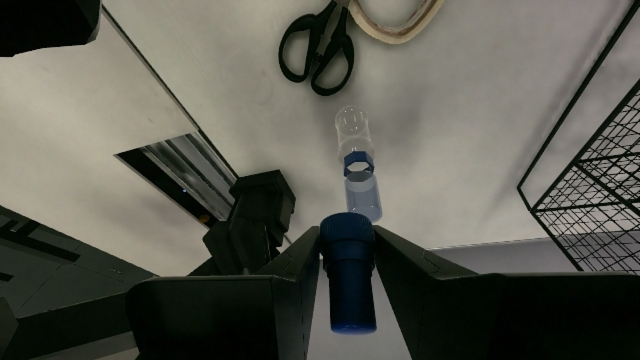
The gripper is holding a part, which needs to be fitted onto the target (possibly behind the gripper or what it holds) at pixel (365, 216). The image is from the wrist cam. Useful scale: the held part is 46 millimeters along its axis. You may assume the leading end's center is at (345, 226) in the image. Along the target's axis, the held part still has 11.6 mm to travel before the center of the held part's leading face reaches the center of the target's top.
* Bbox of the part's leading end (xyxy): [319, 211, 372, 239]
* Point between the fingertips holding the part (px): (340, 234)
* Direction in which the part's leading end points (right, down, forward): [0.02, -0.72, 0.70]
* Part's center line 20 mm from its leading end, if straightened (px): (347, 264)
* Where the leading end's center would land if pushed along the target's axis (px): (344, 209)

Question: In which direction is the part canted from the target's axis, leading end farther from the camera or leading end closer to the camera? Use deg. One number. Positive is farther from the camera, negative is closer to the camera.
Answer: -1

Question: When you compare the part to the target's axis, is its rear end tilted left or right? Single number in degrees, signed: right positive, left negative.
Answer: 1

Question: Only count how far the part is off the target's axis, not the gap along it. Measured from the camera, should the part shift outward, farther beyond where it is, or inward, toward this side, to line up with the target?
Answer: Outward

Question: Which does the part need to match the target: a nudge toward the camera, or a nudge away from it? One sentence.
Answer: It needs a nudge away from the camera.
